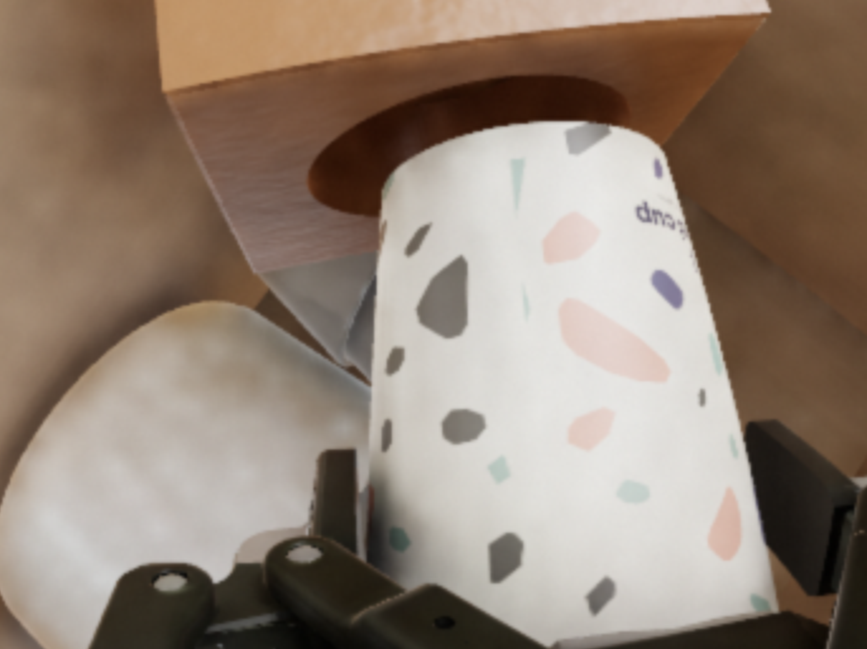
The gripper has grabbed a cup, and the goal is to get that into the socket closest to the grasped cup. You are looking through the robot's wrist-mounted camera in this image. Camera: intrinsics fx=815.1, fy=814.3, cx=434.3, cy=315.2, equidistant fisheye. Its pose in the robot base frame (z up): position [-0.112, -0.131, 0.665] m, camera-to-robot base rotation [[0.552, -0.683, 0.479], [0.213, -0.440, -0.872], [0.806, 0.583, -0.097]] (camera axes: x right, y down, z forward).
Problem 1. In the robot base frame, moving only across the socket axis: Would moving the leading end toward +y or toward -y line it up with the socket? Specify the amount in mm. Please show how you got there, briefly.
Move to the right ≈ -9.6 mm, along [0.63, 0.41, 0.66]
Move further from the camera ≈ -0.4 mm, along [0.45, -0.89, 0.12]
y: -9.6 × 0.41 + -0.4 × -0.89 = -3.6 mm
Answer: -y, 3.6 mm
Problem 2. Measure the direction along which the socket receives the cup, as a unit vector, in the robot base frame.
[0.63, 0.21, -0.75]
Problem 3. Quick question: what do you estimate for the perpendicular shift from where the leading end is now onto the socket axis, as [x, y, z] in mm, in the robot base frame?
[-6.3, -3.6, -6.3]
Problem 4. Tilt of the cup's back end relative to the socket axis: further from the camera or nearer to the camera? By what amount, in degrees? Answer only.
nearer, 3 degrees
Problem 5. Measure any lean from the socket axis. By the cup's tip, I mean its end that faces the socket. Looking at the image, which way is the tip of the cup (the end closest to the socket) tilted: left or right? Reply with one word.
right
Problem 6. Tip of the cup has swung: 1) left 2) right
2
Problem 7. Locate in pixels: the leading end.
[524, 184]
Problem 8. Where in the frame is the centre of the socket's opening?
[470, 156]
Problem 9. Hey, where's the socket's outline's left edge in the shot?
[313, 197]
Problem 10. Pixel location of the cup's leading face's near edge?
[514, 122]
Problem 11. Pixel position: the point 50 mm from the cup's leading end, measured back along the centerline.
[551, 424]
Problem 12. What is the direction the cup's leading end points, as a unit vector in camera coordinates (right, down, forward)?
[-0.08, -0.97, 0.23]
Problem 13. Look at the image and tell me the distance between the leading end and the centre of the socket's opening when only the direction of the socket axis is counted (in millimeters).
8.9 mm
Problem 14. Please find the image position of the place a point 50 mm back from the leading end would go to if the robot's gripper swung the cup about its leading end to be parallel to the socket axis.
[582, 419]
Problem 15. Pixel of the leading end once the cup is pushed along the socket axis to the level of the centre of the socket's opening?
[514, 146]
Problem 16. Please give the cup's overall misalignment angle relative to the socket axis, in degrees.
8 degrees
